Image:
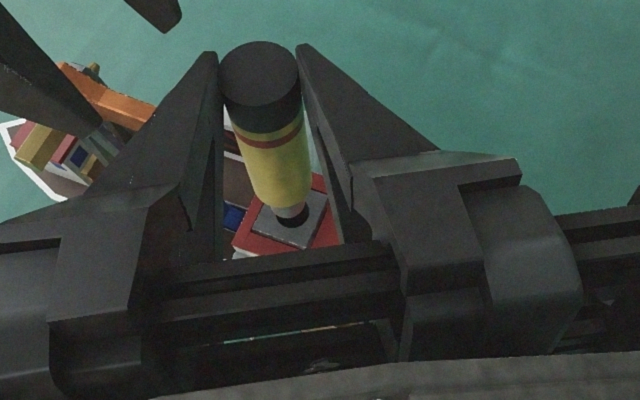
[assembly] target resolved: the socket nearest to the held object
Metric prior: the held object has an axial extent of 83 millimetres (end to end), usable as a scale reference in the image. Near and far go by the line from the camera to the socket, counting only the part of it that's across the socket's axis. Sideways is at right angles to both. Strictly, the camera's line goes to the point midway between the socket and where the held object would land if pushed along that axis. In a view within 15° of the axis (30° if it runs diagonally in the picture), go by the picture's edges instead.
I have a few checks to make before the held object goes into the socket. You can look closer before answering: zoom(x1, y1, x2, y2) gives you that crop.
zoom(240, 120, 370, 250)
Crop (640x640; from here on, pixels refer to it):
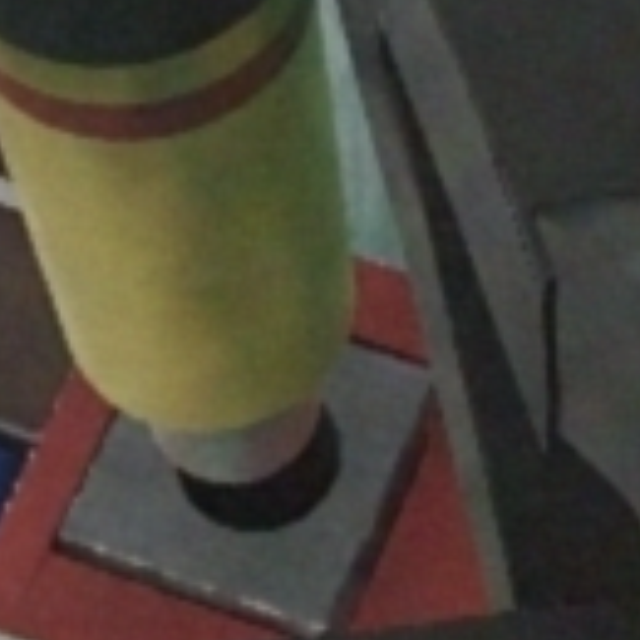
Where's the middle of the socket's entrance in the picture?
(258, 455)
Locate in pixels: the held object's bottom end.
(237, 419)
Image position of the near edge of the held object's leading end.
(265, 484)
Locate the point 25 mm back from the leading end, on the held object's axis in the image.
(204, 275)
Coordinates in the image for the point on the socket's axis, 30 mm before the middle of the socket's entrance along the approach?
(192, 301)
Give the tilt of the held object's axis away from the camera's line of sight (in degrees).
26.0
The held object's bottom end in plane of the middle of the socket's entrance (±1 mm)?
No
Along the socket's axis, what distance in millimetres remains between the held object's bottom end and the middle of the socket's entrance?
14 mm
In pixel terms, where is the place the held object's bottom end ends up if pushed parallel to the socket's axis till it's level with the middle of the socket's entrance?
(265, 483)
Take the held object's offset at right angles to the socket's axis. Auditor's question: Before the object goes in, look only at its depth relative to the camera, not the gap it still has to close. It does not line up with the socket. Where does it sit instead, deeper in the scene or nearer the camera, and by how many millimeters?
Nearer the camera, 3 mm
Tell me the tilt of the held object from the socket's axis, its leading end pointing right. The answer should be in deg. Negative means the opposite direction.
-4.6
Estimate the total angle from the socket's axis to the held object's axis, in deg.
4.7
